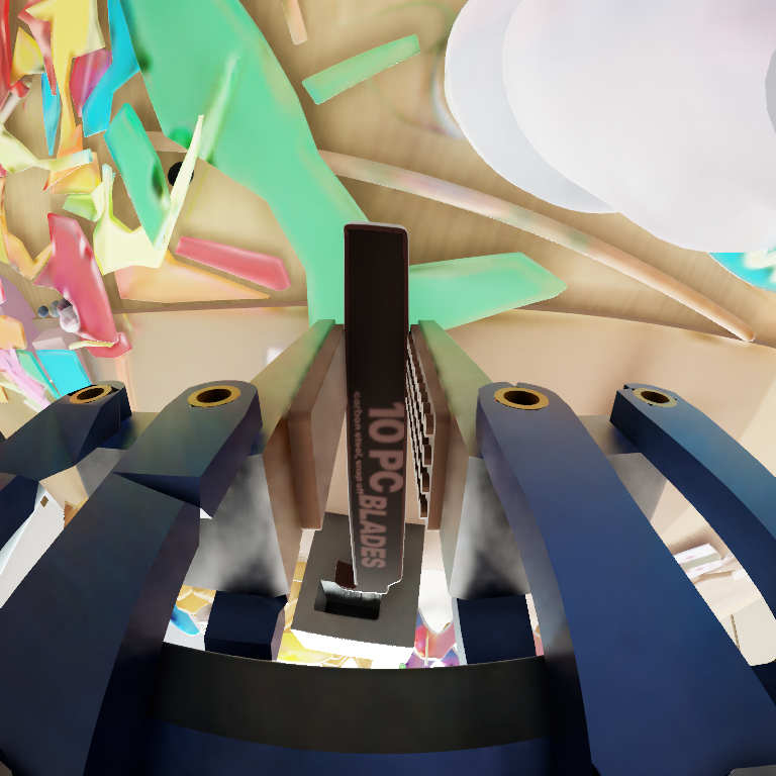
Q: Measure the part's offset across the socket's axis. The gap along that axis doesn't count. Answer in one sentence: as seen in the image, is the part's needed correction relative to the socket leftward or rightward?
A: Its needed correction is leftward.
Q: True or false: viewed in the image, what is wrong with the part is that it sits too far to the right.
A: True
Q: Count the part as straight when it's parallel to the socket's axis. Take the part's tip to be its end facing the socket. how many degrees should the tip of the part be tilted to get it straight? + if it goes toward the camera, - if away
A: -14°
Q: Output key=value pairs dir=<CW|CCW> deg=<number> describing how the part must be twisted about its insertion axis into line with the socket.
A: dir=CW deg=6
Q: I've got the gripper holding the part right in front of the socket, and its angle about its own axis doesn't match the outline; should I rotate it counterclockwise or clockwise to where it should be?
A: Rotate it 6° clockwise.
